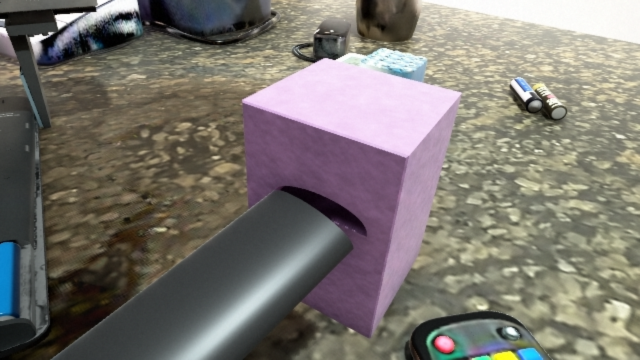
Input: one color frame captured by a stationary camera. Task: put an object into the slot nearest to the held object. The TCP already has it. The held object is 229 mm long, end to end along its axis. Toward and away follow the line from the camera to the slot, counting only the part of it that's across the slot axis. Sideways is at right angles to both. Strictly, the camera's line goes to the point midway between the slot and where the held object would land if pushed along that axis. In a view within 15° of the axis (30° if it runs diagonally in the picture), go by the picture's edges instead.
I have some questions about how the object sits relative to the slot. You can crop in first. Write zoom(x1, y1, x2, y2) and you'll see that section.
zoom(120, 50, 430, 360)
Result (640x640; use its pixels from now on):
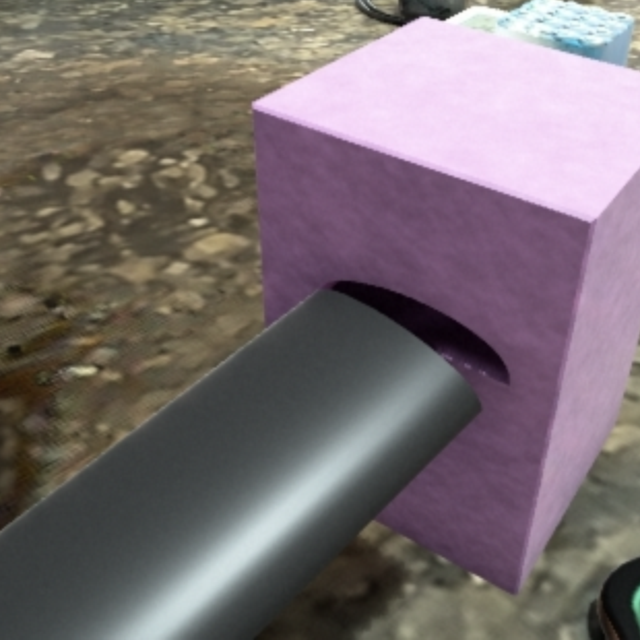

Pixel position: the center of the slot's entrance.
x=408, y=319

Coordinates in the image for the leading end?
x=391, y=334

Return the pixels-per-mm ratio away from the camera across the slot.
4.0

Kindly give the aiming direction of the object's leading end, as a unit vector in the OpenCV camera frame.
[0.67, -0.53, 0.52]

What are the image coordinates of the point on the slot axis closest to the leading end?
x=390, y=337

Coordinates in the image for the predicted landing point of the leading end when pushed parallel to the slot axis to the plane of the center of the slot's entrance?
x=408, y=317

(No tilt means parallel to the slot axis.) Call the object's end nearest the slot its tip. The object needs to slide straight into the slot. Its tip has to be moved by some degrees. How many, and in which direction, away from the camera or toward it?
14 degrees, away from the camera.

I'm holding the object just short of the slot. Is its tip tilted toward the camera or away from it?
Toward the camera.
